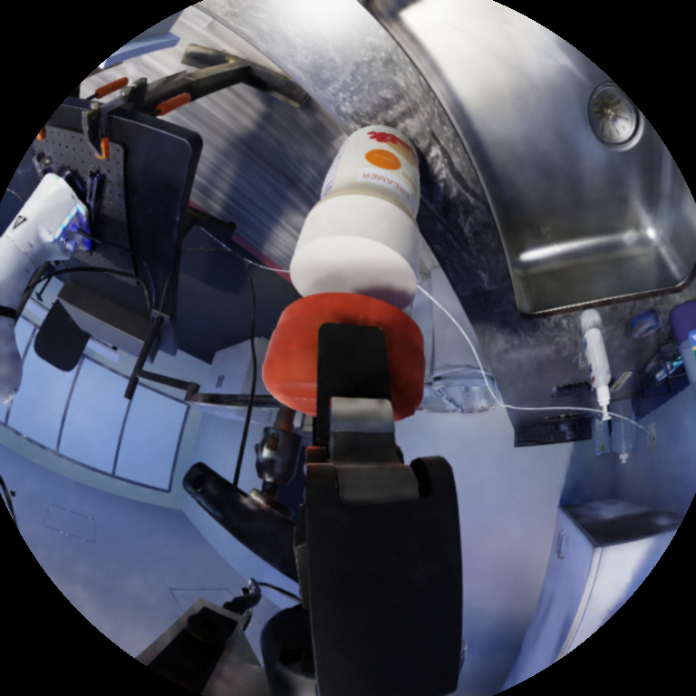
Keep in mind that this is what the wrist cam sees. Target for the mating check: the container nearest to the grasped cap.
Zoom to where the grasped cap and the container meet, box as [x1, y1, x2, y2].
[250, 130, 500, 380]
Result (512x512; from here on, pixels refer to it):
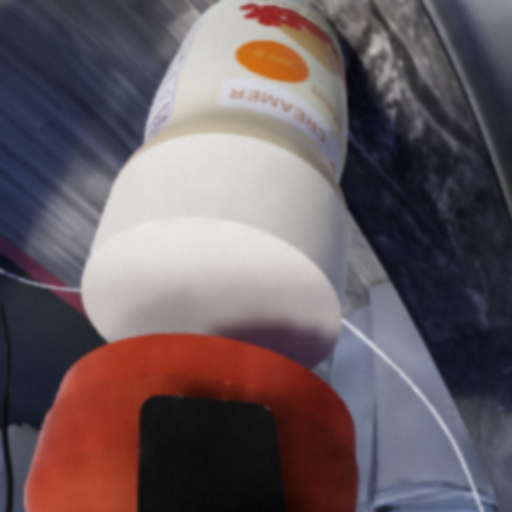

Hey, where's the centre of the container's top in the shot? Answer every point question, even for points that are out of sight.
(208, 319)

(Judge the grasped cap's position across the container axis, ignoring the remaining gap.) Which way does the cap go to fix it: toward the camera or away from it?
Toward the camera, 11.2 mm.

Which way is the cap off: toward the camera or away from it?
Away from the camera, 11.2 mm.

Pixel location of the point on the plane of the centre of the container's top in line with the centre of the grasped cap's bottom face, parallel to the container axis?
(219, 347)

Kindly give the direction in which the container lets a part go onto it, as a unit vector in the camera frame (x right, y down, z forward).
[0.16, -0.89, 0.42]

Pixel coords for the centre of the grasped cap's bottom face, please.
(204, 432)

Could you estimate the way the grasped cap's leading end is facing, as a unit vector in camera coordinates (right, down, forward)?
[0.15, -0.86, 0.48]

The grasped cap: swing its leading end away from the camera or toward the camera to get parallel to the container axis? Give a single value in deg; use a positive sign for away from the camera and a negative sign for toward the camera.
-4

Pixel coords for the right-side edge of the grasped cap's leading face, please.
(347, 459)
